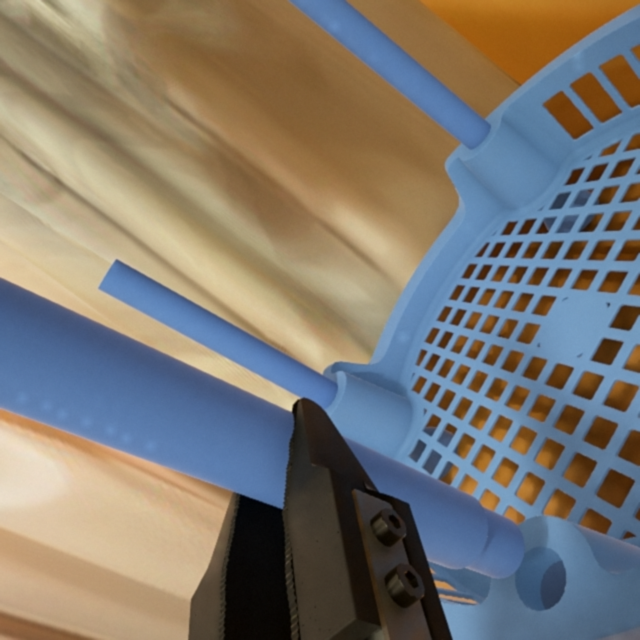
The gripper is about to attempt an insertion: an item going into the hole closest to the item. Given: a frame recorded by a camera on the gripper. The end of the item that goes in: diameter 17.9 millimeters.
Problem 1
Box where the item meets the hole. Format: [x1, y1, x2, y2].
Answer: [380, 400, 620, 640]
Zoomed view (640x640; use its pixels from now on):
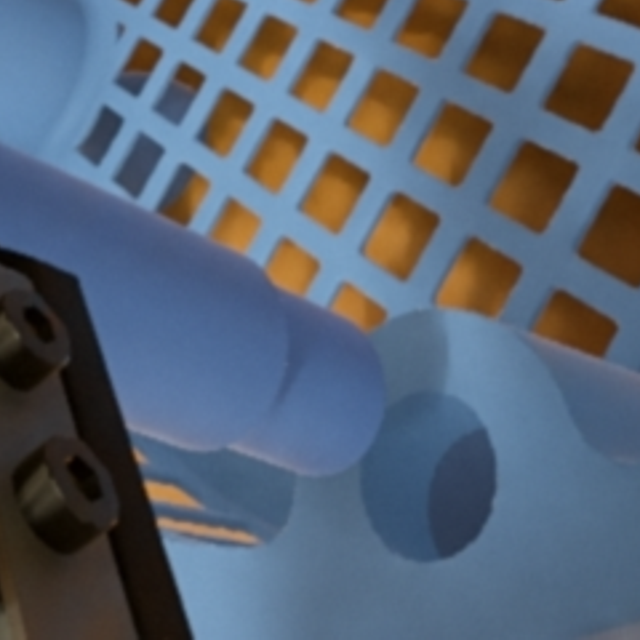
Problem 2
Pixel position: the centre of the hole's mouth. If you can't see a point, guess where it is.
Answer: x=425, y=473
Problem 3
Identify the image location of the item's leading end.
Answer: x=321, y=393
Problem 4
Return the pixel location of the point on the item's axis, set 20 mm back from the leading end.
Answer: x=207, y=346
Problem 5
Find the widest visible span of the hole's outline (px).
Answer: 171
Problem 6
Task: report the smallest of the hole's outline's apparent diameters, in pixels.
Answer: 135
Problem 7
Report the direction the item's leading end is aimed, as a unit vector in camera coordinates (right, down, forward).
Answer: [0.77, 0.45, 0.45]
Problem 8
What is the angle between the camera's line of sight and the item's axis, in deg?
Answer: 37
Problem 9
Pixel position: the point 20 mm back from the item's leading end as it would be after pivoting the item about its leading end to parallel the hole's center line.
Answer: x=194, y=329
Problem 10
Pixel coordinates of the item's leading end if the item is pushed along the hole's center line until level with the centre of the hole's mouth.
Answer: x=418, y=441
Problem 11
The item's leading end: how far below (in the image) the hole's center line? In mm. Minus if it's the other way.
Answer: -3
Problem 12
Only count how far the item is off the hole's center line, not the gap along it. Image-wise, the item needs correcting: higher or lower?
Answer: Lower
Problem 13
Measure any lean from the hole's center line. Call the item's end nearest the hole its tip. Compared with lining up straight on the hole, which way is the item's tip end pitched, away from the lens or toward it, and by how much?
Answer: Away from the lens, 8°
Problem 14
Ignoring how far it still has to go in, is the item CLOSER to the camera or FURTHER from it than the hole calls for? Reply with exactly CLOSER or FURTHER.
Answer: FURTHER
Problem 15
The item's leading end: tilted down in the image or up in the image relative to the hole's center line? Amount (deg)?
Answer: 3° up
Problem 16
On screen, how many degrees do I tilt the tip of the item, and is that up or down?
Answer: 3°, down
